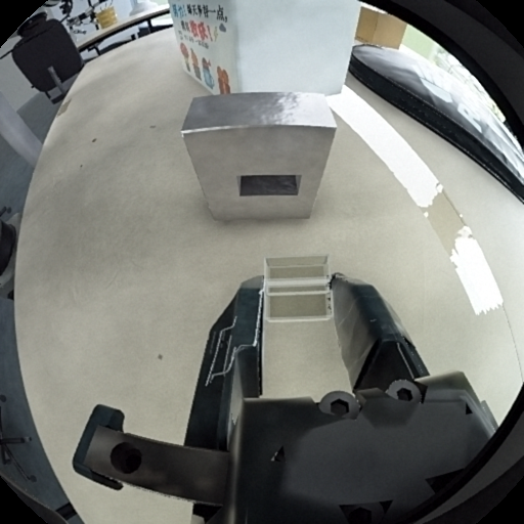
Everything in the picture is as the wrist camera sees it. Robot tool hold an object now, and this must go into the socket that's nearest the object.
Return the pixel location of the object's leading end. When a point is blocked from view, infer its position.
(296, 260)
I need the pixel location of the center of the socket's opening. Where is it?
(269, 185)
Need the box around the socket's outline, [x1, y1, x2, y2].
[236, 174, 301, 196]
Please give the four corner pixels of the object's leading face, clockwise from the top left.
(263, 256), (329, 253), (325, 264), (267, 266)
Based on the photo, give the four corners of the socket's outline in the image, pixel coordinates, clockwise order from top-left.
(236, 175), (301, 174), (297, 195), (239, 196)
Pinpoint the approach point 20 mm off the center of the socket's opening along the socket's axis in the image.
(270, 220)
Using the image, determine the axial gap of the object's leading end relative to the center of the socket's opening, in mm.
35.2 mm
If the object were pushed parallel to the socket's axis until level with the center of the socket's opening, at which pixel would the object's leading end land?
(291, 198)
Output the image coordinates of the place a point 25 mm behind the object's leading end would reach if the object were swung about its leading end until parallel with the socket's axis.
(299, 313)
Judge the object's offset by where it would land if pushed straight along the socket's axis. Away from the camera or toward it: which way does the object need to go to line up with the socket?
toward
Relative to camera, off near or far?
Far
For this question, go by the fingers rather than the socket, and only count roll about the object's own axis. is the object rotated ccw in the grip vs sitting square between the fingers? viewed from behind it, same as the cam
yes
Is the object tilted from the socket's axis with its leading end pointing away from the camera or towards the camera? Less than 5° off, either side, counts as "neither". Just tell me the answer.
neither
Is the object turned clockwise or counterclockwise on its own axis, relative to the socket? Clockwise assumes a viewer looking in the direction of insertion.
Counterclockwise
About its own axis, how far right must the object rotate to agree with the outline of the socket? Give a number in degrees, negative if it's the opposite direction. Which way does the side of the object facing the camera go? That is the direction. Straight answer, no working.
6.9
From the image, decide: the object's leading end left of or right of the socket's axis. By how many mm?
Right, 11.0 mm
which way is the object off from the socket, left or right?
right
